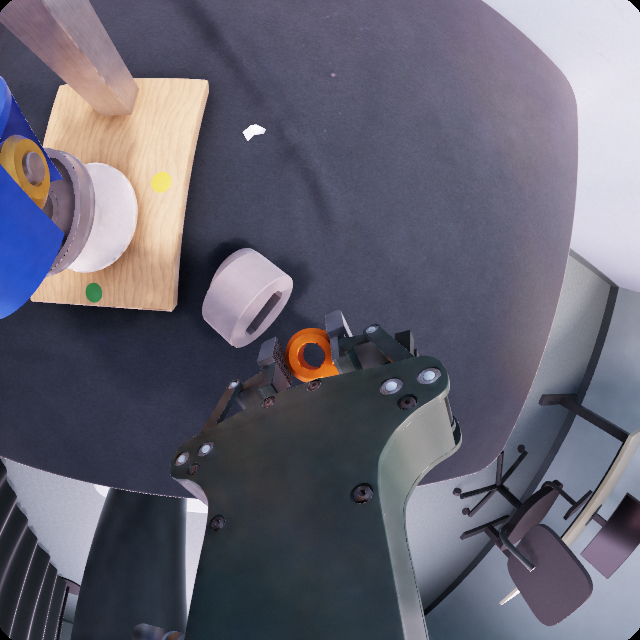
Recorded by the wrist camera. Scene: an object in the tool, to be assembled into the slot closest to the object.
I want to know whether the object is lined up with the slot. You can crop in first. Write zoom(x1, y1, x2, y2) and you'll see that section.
zoom(220, 240, 380, 400)
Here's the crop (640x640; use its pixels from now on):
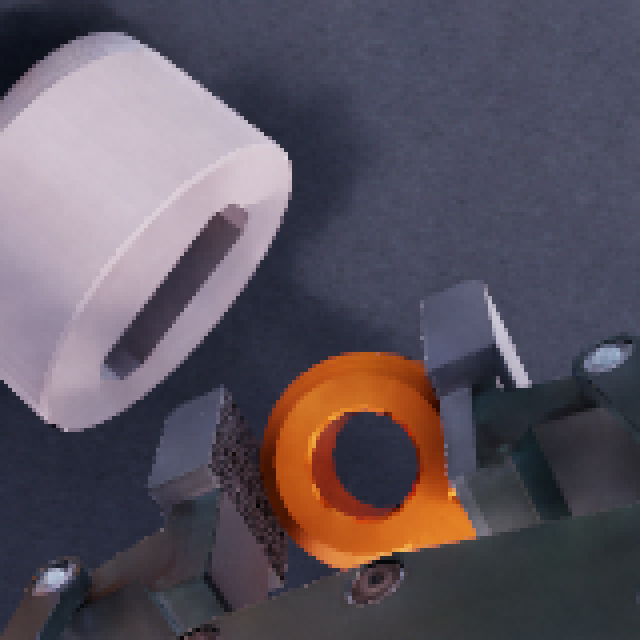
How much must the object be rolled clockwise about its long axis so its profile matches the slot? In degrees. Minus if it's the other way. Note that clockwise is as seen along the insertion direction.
3
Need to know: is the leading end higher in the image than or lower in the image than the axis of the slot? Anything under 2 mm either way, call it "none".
none
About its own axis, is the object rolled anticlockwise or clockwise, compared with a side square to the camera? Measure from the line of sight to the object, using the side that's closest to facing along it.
anticlockwise
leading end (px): [290, 394]
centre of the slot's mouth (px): [175, 294]
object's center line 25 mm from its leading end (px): [452, 523]
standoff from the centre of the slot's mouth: 19.0 mm
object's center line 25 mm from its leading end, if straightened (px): [450, 525]
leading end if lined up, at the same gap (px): [289, 390]
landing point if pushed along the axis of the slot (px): [176, 298]
